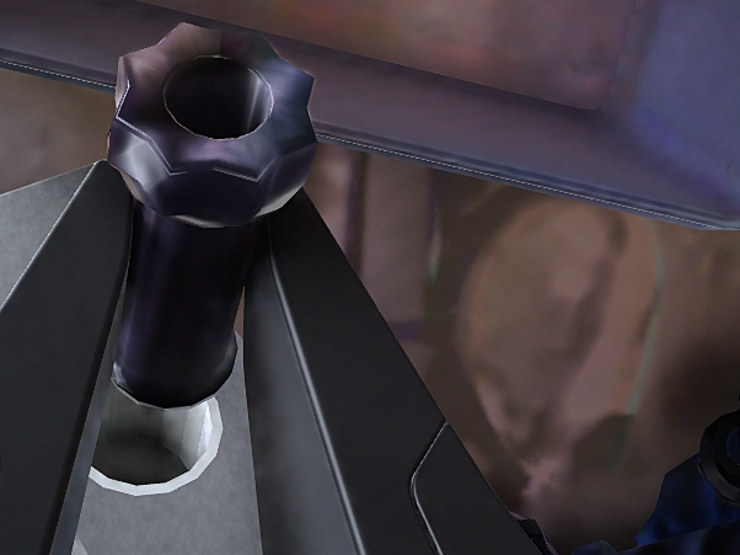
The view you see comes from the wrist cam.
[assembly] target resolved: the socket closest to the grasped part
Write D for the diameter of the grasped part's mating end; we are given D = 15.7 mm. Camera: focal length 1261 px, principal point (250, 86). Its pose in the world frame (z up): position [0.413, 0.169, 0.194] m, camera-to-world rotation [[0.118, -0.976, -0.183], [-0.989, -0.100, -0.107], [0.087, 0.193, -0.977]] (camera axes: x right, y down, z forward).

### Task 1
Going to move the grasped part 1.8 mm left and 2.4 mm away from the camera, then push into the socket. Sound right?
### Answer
No. Swing the grasped part's back end 7° away from the camera, pivoting on its leading end. Then make that move, and guide it straight in.
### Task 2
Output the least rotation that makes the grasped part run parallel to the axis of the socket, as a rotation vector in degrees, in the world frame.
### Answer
[0, 7, 0]
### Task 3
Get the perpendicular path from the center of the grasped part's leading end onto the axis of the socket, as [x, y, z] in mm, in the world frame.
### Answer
[1.3, 1.6, -2.3]
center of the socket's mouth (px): (141, 421)
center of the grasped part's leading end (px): (168, 351)
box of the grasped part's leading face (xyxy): [100, 293, 235, 413]
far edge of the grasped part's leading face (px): (177, 293)
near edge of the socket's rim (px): (130, 485)
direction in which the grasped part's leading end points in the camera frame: [-0.15, 0.66, 0.74]
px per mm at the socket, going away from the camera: 6.7
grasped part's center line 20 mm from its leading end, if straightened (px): (187, 236)
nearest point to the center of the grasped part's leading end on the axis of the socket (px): (155, 332)
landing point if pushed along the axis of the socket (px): (153, 440)
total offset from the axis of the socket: 3.1 mm
